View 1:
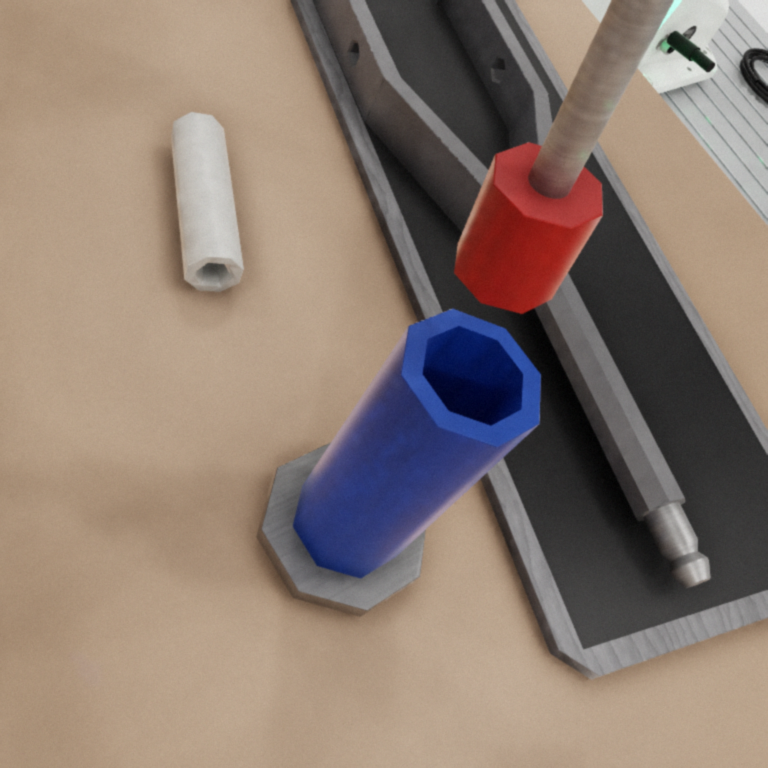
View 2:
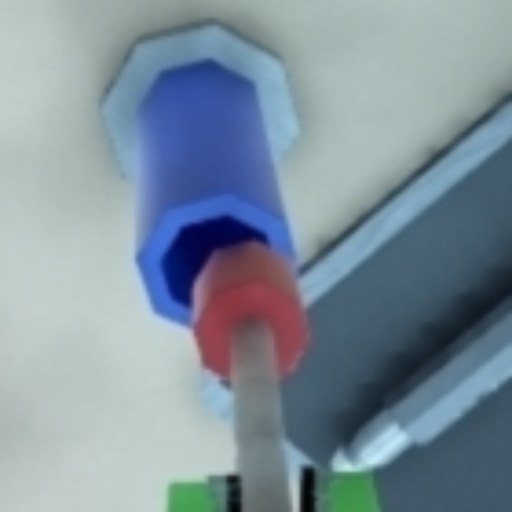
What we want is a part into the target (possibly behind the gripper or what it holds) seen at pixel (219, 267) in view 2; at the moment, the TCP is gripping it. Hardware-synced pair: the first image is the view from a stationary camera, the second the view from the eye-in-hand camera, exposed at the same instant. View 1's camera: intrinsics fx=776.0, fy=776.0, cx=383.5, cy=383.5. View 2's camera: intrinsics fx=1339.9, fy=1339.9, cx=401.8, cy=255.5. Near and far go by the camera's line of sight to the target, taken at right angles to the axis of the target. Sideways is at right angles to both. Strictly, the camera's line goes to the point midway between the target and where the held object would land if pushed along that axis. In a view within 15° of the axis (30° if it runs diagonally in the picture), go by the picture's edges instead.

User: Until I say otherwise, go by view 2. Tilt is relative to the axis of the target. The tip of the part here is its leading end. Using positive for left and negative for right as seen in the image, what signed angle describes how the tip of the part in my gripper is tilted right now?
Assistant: -2°

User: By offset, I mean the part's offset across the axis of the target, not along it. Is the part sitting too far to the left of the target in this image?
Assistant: No

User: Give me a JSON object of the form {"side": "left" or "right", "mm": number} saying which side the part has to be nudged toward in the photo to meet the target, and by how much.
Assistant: {"side": "left", "mm": 4.8}

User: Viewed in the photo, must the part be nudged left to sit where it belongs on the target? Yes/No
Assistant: Yes

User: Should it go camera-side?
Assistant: No.

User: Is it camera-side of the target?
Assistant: Yes.

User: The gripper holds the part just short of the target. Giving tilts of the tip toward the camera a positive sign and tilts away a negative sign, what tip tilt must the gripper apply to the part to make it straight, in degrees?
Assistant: +8°

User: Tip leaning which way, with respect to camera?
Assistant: Away from the camera.
